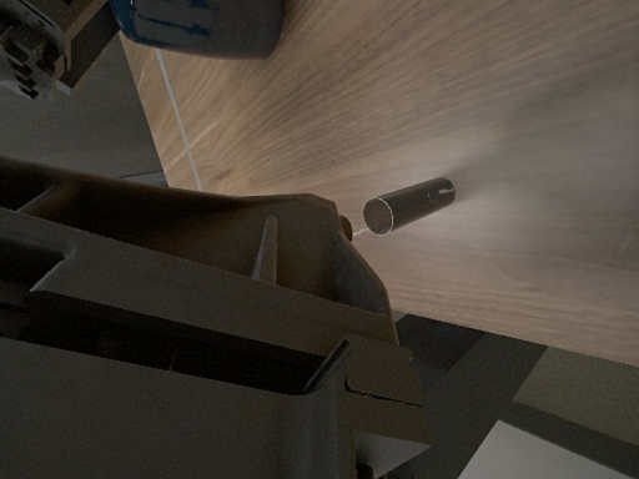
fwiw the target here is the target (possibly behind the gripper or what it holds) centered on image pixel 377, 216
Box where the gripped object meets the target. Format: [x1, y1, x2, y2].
[310, 150, 440, 280]
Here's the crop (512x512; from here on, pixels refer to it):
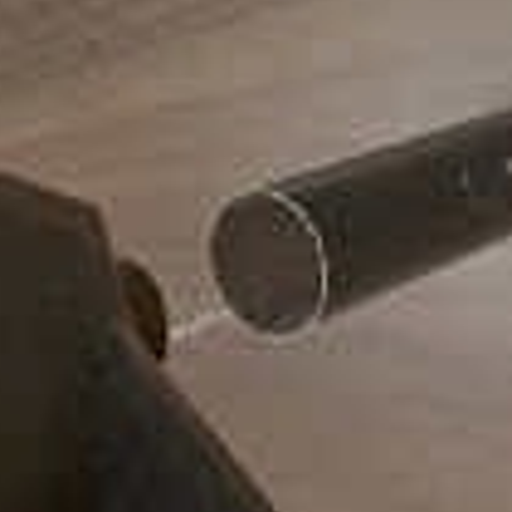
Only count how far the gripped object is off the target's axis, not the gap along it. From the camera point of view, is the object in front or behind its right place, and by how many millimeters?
In front, 1.6 mm
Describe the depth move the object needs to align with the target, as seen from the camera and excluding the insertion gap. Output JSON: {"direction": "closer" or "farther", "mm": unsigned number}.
{"direction": "farther", "mm": 1.6}
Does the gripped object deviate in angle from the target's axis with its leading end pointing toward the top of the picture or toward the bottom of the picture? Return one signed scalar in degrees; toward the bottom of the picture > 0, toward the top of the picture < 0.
+14
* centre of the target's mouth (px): (263, 265)
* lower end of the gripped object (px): (121, 330)
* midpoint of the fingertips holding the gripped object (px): (2, 281)
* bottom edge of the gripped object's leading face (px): (134, 402)
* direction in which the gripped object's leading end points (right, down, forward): [0.80, -0.05, 0.59]
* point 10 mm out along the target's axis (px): (207, 287)
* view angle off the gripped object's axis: 49 degrees
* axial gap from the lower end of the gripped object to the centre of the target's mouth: 25.8 mm
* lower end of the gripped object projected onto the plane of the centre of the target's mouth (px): (276, 269)
